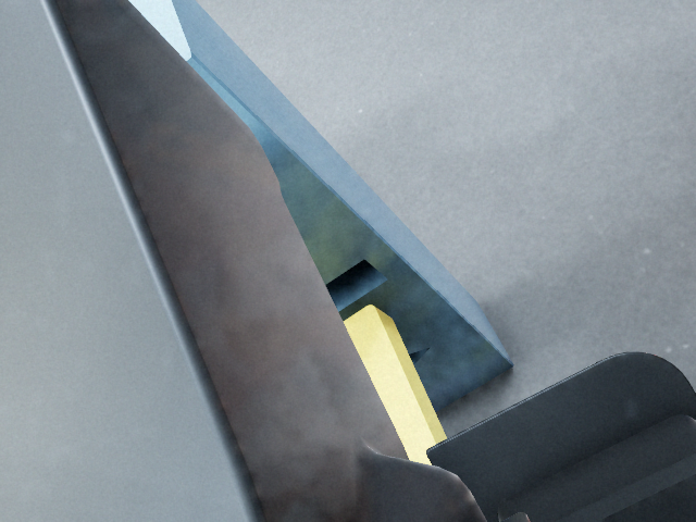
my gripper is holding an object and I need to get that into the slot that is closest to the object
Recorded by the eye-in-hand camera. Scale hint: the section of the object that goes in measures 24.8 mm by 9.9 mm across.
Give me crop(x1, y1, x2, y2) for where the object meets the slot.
crop(190, 180, 440, 430)
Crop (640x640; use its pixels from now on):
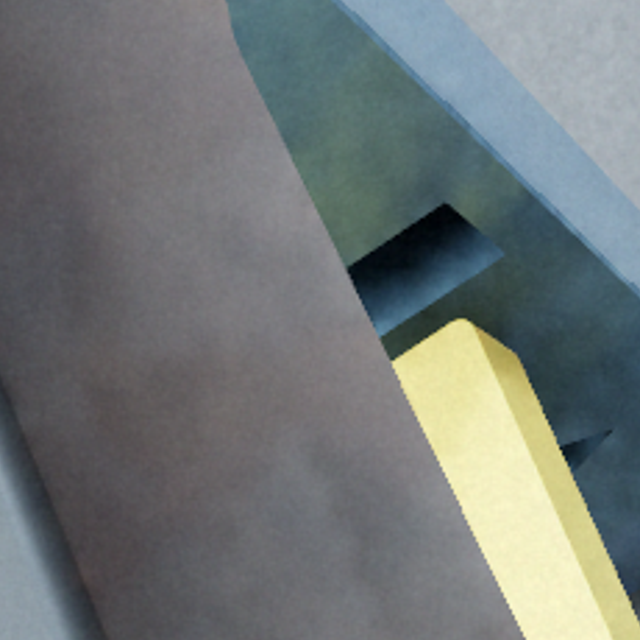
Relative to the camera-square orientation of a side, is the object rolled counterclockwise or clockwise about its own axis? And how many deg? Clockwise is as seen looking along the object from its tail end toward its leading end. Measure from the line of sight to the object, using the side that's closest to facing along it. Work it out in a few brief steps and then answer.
Across its leading end, its midline runs from [291, 455] to [489, 327]
Square to the camera, that would run from [274, 440] to [502, 345]
So it's rolled about 21° counterclockwise
Answer: counterclockwise, 21 deg
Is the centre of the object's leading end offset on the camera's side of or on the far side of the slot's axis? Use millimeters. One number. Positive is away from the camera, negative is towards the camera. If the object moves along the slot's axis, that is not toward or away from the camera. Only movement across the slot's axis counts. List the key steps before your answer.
Leading end at [388, 392], slot at [356, 308]
Gap along the axis ≈ 2.4 mm
Pushed straight in, it lands at [380, 373]
Its miss has a component of 68.9 px away from the camera
Scale that way ≈ 5.32 px/mm
Offset = 68.9 / 5.32 = 13.0 mm
Answer: +13.0
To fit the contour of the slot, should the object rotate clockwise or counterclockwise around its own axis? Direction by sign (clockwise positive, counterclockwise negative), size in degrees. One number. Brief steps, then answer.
Across its leading end, its midline runs from [291, 455] to [489, 327]
Matched to the slot, that would run from [289, 454] to [490, 328]
So it's rolled about 2° counterclockwise
Answer: +2
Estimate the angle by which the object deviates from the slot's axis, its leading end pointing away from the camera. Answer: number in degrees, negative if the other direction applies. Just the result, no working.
-1
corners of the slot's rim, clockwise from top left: [201, 364], [445, 201], [506, 254], [274, 405]
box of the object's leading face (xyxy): [264, 311, 511, 467]
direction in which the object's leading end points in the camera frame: [-0.34, -0.76, 0.55]
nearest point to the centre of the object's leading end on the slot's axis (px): [364, 328]
